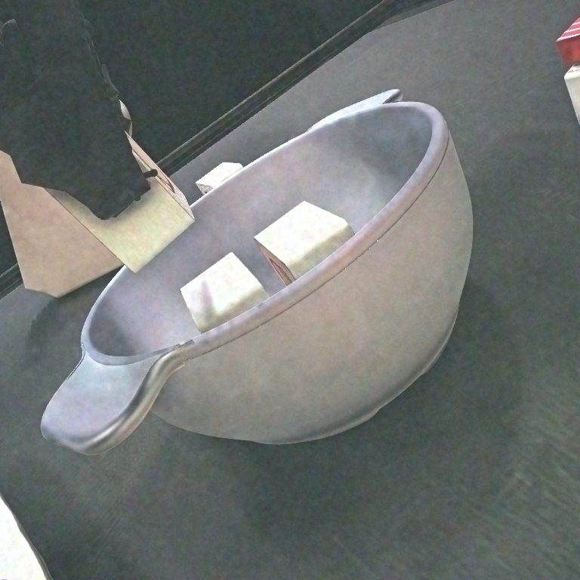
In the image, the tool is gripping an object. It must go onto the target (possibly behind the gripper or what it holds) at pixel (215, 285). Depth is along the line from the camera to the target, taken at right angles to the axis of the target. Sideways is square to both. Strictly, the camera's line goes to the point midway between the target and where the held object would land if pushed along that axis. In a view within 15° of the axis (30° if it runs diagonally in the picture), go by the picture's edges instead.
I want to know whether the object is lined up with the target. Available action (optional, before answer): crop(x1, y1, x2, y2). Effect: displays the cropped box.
crop(90, 50, 440, 400)
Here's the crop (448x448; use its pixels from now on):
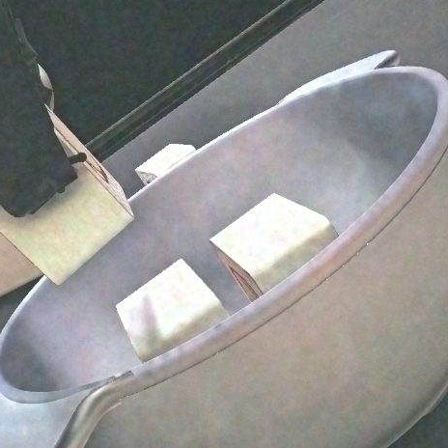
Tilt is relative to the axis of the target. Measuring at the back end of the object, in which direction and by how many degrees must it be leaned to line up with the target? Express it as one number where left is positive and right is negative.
-7°
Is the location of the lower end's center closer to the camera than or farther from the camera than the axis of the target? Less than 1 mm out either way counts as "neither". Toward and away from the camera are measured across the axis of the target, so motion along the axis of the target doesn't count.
Farther
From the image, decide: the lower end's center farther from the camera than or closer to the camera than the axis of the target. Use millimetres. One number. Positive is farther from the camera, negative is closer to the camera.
3.6
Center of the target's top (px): [160, 300]
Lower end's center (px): [172, 254]
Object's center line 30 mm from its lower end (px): [82, 157]
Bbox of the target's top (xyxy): [113, 256, 217, 355]
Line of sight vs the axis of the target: 70°
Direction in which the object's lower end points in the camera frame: [0.61, 0.67, 0.42]
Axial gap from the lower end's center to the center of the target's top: 6.4 mm
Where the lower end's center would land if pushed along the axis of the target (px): [187, 275]
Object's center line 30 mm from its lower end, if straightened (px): [96, 147]
